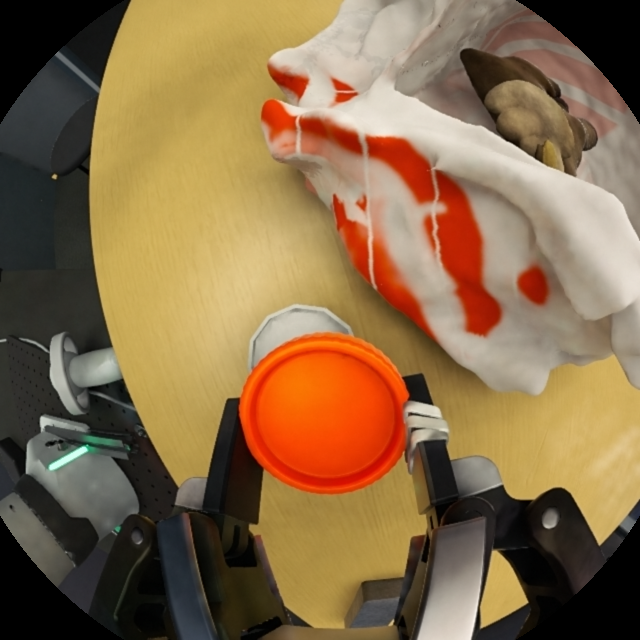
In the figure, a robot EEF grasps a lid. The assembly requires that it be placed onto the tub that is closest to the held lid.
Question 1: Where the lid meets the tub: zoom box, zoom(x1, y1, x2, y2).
zoom(180, 250, 460, 530)
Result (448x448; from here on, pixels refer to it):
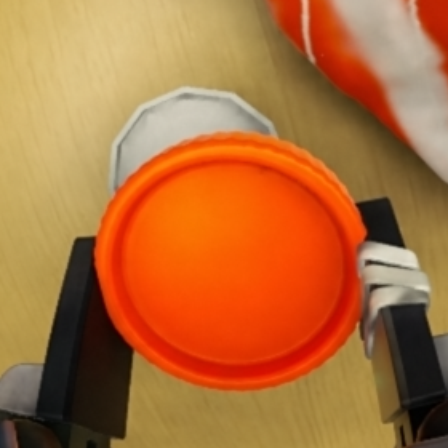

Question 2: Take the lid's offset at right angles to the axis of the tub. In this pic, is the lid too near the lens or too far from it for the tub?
Too far

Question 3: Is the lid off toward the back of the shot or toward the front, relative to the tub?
Toward the back
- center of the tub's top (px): (197, 179)
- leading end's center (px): (234, 261)
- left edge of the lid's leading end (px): (109, 237)
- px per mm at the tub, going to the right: 4.1
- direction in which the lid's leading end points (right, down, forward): [0.13, -0.02, 0.99]
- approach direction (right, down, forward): [0.01, -0.06, 1.00]
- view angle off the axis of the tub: 14°
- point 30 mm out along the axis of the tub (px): (184, 217)
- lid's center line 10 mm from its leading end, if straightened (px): (234, 284)
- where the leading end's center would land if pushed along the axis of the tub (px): (233, 223)
